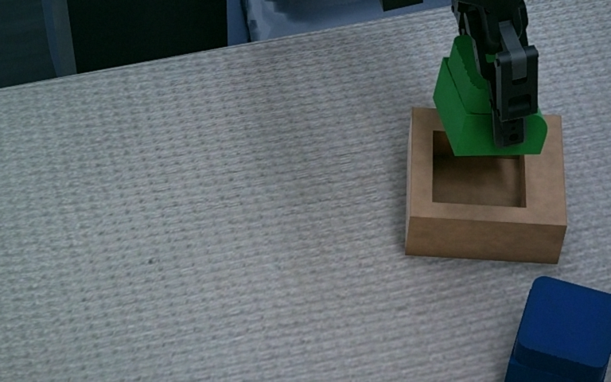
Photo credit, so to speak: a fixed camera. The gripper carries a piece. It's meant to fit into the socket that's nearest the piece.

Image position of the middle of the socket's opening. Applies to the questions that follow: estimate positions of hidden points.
(478, 168)

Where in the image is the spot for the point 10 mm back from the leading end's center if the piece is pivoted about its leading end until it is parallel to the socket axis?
(487, 116)

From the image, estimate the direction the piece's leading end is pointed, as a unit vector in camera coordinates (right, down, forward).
[-0.14, 0.73, 0.66]

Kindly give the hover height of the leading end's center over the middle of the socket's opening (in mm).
36.0 mm

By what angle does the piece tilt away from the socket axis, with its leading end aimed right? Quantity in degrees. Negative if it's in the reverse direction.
-5

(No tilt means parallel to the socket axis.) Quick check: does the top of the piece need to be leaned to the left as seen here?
Yes.

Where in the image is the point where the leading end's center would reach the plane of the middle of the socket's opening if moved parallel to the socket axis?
(480, 158)

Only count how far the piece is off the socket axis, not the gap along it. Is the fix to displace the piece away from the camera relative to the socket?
No

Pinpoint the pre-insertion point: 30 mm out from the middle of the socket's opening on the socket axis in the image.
(483, 141)

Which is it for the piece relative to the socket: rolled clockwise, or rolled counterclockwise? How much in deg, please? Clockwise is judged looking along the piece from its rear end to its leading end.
counterclockwise, 13°

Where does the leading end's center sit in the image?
(485, 125)

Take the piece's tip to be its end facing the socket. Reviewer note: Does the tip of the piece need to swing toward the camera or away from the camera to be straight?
The tip needs to swing 11° away from the camera.

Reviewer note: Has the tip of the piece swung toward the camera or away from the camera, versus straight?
The tip has swung 11° toward the camera.

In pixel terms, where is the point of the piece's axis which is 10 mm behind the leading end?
(488, 114)

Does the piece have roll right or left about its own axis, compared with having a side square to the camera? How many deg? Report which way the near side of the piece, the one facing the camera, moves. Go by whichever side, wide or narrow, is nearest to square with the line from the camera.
right, 26°

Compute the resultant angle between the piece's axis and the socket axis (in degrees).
12°
